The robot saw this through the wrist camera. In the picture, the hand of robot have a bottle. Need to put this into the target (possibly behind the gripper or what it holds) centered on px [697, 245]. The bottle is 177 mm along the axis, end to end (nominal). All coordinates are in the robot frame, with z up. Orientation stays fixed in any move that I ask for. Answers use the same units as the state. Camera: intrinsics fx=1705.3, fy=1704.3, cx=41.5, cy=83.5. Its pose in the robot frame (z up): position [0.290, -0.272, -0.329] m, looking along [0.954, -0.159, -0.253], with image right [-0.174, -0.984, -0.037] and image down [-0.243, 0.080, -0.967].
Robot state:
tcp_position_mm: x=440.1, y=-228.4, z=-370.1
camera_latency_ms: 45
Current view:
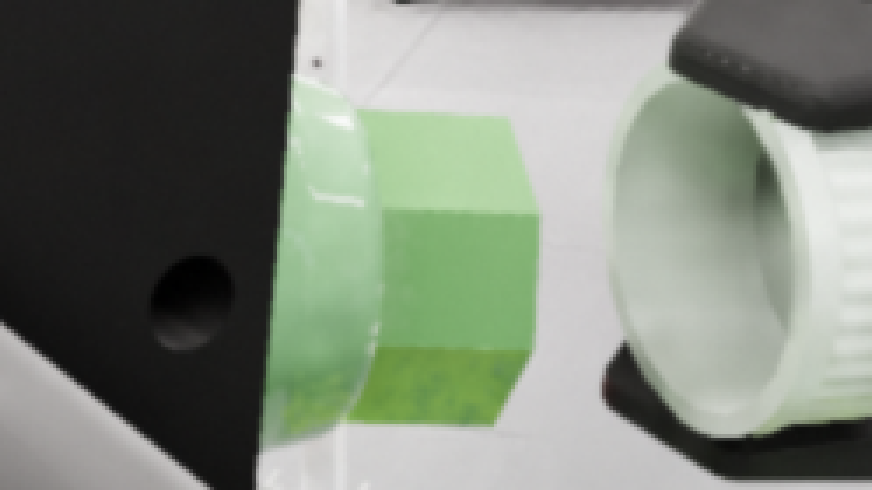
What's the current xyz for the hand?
x=440.1, y=-228.4, z=-370.1
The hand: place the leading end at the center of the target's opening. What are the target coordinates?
x=439.6, y=-248.1, z=-370.2
